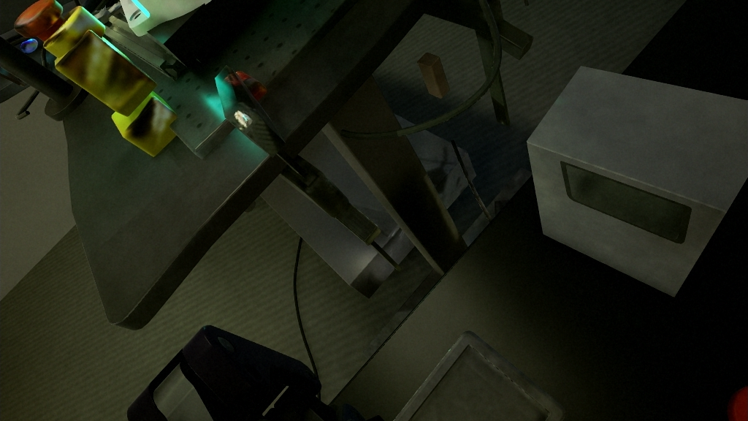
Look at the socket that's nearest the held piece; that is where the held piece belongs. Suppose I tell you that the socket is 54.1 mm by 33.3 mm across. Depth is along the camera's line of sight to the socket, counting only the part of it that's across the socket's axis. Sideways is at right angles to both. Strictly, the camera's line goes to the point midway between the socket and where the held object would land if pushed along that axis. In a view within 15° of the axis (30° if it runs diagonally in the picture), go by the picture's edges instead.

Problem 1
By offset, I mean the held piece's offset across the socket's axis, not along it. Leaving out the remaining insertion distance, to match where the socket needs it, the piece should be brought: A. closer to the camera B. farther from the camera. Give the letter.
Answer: B

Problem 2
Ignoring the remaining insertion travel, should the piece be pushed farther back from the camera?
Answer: Yes.

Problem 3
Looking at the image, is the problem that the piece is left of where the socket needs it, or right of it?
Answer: It's right of it.

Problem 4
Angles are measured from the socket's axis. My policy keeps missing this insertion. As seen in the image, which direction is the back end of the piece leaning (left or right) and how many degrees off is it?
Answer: Left, 4 degrees
